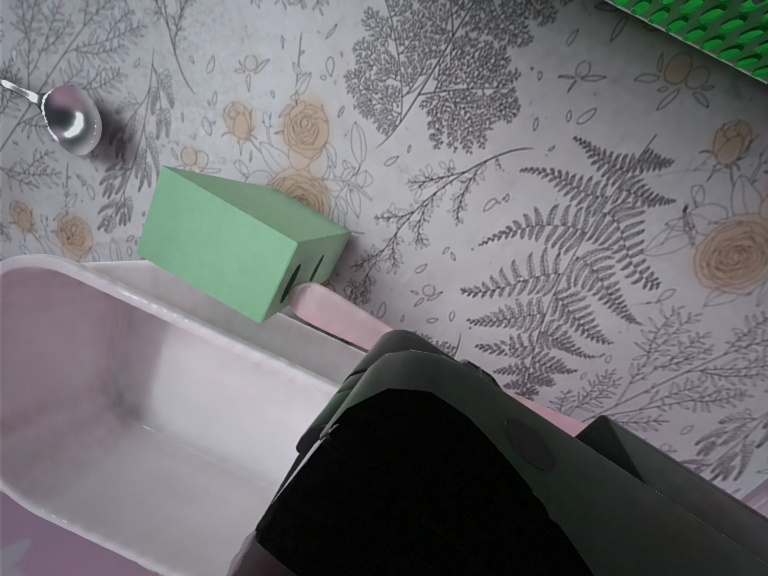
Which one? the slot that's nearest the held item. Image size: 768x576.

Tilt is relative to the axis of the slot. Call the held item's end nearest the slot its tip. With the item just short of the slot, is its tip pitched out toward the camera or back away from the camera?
Out toward the camera

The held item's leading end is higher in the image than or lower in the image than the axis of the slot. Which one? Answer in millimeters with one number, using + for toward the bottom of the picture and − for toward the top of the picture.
2.3

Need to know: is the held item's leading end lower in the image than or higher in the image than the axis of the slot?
lower

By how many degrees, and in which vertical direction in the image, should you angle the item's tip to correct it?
2° up

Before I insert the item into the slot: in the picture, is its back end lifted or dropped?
Lifted

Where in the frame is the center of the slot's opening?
[290, 284]

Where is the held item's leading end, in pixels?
[289, 290]

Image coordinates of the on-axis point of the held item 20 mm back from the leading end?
[336, 314]

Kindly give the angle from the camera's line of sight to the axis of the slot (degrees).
75

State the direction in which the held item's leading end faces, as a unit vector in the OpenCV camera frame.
[-0.88, -0.47, -0.07]

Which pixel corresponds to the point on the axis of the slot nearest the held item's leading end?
[292, 285]

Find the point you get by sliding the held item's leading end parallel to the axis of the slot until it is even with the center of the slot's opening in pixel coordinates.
[287, 289]
